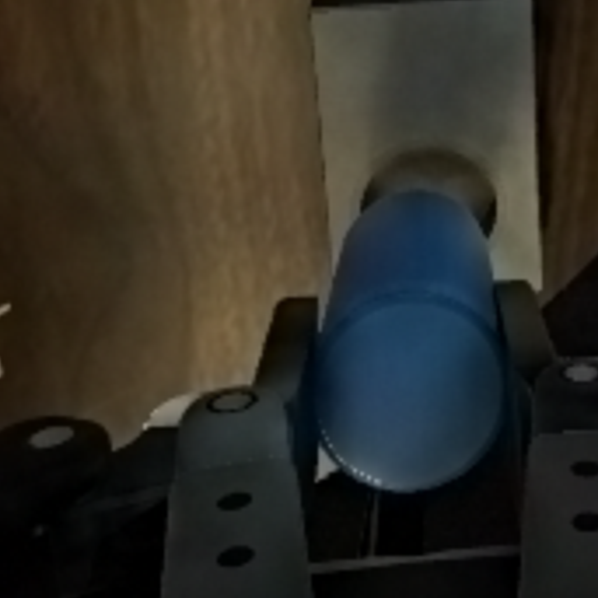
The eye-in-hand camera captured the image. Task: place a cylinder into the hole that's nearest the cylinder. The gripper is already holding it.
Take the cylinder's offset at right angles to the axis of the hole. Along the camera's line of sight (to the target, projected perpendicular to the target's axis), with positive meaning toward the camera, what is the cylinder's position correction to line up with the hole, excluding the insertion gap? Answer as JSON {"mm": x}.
{"mm": -2.3}
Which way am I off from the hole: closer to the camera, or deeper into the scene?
Closer to the camera.
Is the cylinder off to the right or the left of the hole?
It's off to the left.
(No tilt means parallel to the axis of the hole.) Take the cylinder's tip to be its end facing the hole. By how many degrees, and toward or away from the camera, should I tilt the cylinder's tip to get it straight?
12 degrees, toward the camera.
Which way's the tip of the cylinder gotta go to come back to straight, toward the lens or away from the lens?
Toward
